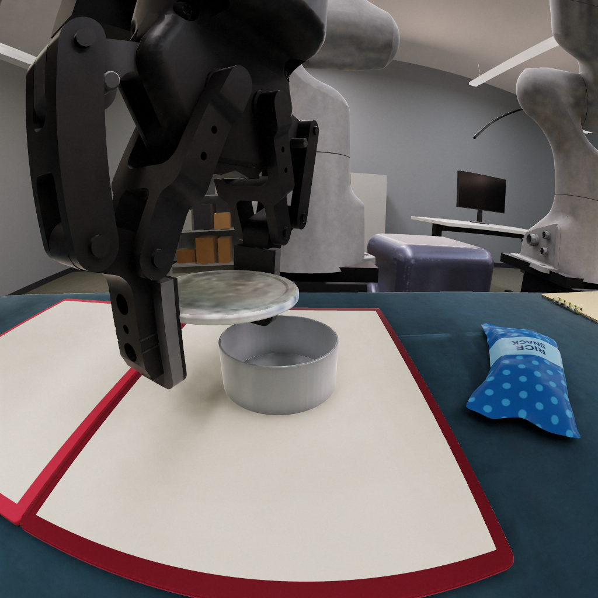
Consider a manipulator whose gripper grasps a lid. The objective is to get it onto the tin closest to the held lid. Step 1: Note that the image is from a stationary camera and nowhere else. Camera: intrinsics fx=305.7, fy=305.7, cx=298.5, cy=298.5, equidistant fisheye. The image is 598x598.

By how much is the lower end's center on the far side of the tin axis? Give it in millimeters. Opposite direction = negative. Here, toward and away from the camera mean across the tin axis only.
-18.2
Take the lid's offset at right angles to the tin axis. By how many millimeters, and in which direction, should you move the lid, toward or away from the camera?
18.2 mm away from the camera
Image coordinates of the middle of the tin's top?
(278, 336)
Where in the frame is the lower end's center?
(223, 295)
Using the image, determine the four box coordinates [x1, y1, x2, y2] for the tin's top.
[217, 314, 337, 367]
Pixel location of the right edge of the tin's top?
(336, 332)
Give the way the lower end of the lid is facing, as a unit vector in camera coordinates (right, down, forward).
[-0.03, 0.95, 0.32]
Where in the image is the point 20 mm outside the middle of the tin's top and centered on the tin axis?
(277, 296)
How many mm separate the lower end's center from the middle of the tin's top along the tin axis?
27.2 mm
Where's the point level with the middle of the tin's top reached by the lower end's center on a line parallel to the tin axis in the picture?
(228, 357)
